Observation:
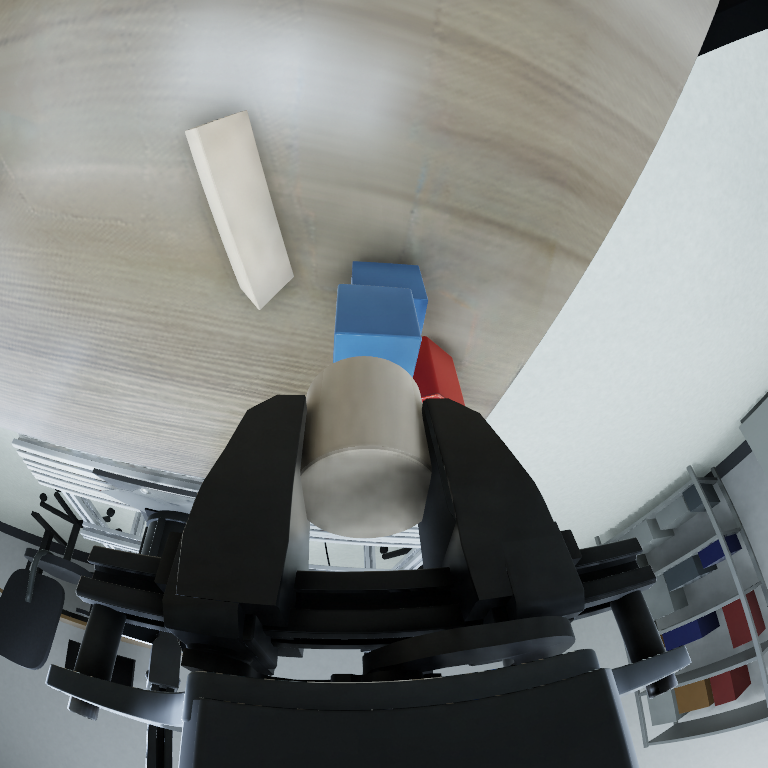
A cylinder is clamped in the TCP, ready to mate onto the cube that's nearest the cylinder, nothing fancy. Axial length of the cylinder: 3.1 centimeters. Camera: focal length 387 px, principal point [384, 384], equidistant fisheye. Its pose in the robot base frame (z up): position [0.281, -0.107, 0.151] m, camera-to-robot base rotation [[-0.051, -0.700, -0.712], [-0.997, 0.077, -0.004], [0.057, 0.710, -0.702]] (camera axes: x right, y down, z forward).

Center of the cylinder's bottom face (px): [363, 404]
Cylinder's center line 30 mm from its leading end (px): [366, 497]
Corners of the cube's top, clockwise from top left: [333, 332], [423, 337], [408, 400], [331, 397]
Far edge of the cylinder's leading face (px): [366, 445]
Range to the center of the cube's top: 12.6 cm
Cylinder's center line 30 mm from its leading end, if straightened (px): [367, 512]
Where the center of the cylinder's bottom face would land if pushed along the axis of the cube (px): [361, 337]
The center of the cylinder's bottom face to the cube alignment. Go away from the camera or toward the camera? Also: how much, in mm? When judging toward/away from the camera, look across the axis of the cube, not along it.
Away, 13.4 mm
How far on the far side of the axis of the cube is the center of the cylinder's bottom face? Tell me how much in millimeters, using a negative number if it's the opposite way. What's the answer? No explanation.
-13.4
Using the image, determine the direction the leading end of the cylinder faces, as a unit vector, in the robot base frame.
[-0.18, 0.01, -0.98]
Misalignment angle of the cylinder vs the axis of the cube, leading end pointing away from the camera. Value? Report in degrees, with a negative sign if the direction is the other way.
11
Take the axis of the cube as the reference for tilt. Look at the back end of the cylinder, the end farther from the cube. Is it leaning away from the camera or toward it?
Toward it
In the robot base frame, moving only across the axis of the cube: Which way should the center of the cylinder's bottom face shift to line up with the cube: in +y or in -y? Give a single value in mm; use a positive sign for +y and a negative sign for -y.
-2.8
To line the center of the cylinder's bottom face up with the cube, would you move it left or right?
Right
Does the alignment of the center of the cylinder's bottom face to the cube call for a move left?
No
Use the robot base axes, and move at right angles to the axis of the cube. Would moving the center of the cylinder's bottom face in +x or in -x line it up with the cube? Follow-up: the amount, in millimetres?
-x, 13.5 mm
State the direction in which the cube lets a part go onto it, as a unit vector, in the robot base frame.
[0.00, 0.00, -1.00]
